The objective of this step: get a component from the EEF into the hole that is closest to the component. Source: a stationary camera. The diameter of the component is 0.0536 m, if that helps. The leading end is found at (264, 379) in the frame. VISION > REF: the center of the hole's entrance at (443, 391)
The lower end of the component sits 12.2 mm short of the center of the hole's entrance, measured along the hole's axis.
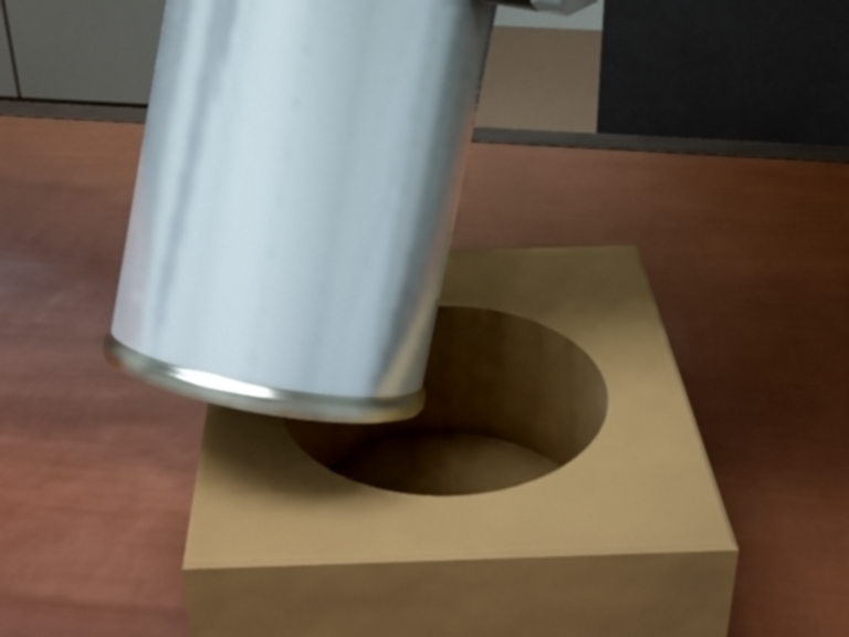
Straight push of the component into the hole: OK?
No. Tilt the component's upper end 13.1° left and 23.7° towards the camera, pivoting on its leading end. Move the component 30.6 mm right and 11.3 mm away from the camera. Then push it straight in.

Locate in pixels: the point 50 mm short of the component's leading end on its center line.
(319, 80)

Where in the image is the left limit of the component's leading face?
(103, 350)

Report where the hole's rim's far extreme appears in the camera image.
(432, 306)

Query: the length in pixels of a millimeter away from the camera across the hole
3.2

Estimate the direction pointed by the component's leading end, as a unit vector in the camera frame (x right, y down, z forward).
[-0.19, 0.97, 0.13]

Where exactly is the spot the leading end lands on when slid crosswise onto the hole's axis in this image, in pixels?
(443, 334)

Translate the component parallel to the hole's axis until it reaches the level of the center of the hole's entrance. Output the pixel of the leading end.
(269, 438)
